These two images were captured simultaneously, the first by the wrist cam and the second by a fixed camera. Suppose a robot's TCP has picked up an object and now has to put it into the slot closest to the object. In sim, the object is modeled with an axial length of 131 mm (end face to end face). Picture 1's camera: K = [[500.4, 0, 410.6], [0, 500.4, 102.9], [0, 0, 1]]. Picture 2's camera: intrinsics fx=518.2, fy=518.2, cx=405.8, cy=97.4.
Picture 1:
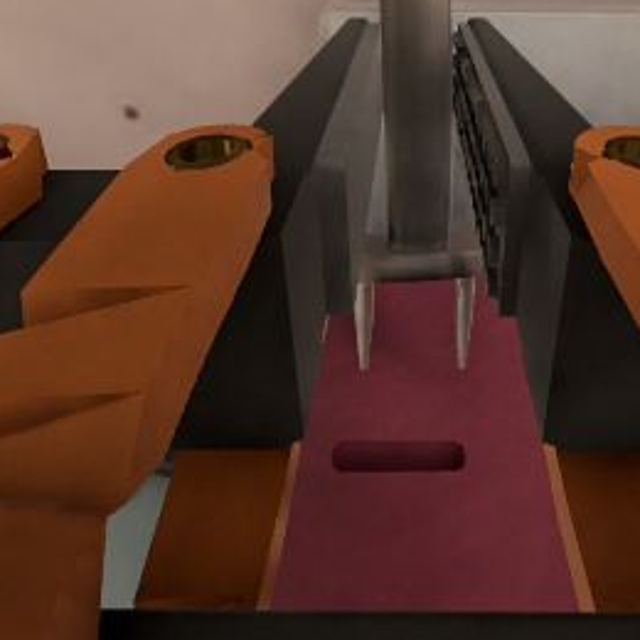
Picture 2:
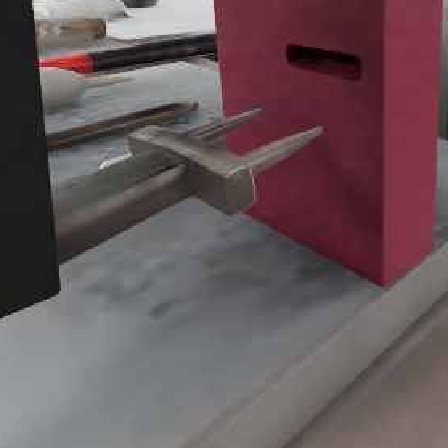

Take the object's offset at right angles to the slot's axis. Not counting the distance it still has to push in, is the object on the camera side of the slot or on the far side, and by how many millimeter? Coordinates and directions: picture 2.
On the far side, 9 mm.

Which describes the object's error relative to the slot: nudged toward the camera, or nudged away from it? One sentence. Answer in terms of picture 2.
It's nudged away from the camera.

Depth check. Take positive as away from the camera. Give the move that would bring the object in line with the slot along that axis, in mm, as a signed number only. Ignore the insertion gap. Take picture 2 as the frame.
-9

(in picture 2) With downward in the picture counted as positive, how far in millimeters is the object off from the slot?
+13 mm

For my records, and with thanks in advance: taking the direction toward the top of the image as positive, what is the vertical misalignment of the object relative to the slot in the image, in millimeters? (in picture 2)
-13 mm

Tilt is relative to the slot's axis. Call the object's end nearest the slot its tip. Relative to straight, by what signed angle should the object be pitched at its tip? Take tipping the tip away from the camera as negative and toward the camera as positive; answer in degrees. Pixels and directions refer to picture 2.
-2°

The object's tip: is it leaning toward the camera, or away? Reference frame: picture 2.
toward

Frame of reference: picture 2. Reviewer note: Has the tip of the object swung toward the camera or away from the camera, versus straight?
The tip has swung 2° toward the camera.

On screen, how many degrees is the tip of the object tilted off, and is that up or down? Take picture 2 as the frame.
7°, up

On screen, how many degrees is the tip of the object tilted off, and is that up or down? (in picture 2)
7°, up

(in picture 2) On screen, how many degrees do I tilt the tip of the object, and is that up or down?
7°, down
